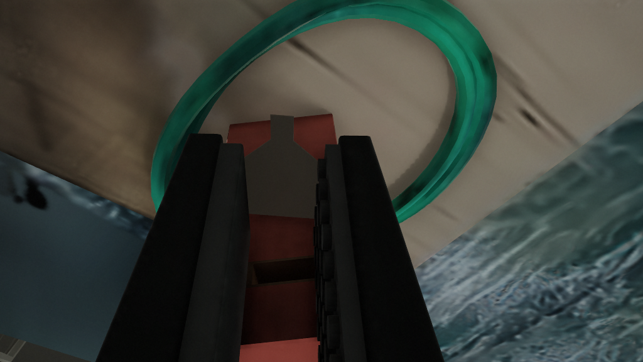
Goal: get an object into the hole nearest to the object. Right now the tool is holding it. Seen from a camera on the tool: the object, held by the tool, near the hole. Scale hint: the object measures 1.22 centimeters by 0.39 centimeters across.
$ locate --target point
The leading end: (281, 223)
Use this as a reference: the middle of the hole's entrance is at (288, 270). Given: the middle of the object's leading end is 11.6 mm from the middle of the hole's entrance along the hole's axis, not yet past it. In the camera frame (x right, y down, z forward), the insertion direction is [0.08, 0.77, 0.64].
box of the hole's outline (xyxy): [251, 256, 326, 284]
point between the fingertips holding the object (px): (281, 202)
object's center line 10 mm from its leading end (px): (280, 175)
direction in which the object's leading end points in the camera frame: [-0.05, 0.76, 0.64]
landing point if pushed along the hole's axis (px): (290, 269)
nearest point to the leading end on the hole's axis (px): (279, 223)
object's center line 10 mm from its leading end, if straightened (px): (271, 174)
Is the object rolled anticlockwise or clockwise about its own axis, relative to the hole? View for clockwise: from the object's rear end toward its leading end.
clockwise
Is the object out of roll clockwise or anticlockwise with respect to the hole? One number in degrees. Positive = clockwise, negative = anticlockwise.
7
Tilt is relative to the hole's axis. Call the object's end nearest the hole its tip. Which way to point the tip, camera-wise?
Toward the camera.
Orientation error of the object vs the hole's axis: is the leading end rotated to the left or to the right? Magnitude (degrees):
8 degrees left
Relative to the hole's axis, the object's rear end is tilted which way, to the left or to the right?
right
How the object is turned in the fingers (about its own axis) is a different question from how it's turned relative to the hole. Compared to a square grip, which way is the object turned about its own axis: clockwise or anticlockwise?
clockwise
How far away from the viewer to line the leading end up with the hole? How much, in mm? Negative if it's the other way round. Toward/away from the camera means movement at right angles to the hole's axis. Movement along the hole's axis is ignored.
0.0
